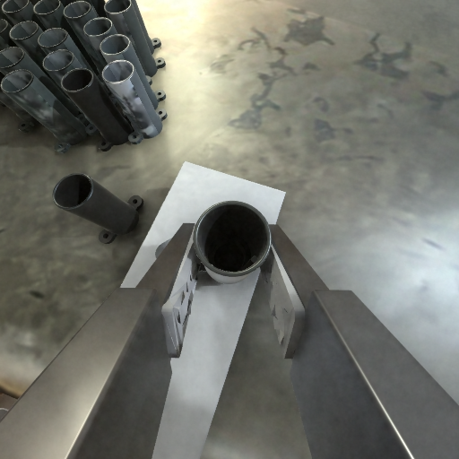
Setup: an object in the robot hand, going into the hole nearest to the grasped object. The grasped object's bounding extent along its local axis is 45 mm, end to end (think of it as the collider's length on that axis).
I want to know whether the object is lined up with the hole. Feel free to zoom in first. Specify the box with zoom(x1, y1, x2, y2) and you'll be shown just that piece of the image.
zoom(100, 170, 340, 410)
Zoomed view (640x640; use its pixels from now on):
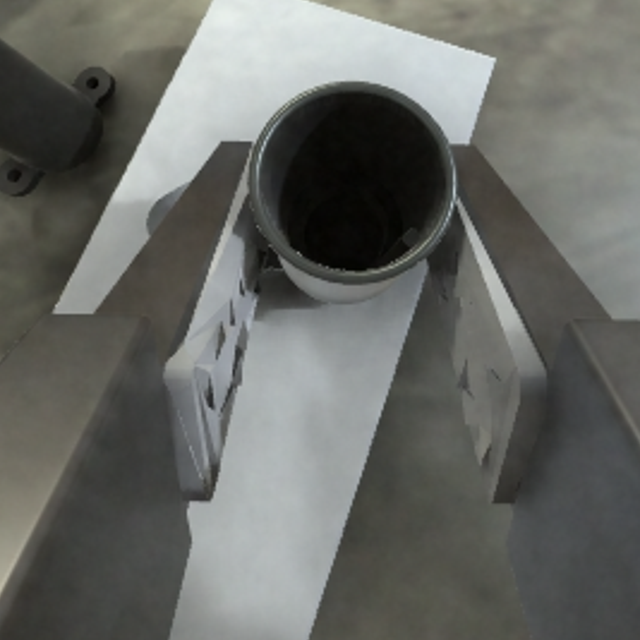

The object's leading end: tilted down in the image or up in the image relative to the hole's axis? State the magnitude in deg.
0°

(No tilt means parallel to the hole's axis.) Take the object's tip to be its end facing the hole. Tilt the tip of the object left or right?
Right

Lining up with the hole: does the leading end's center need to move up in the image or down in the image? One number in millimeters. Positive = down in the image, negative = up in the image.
-6

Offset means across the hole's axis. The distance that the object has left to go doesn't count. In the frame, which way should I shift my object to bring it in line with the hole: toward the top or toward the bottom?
top

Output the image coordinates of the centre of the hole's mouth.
(259, 211)

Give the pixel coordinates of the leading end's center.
(343, 238)

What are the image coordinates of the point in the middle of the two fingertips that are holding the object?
(347, 195)

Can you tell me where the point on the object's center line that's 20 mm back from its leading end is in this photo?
(346, 219)

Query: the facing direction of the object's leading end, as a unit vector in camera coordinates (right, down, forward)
[-0.03, 0.29, 0.96]

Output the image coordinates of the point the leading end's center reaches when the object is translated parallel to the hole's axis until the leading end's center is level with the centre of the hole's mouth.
(344, 240)

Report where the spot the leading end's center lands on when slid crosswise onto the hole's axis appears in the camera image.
(255, 207)
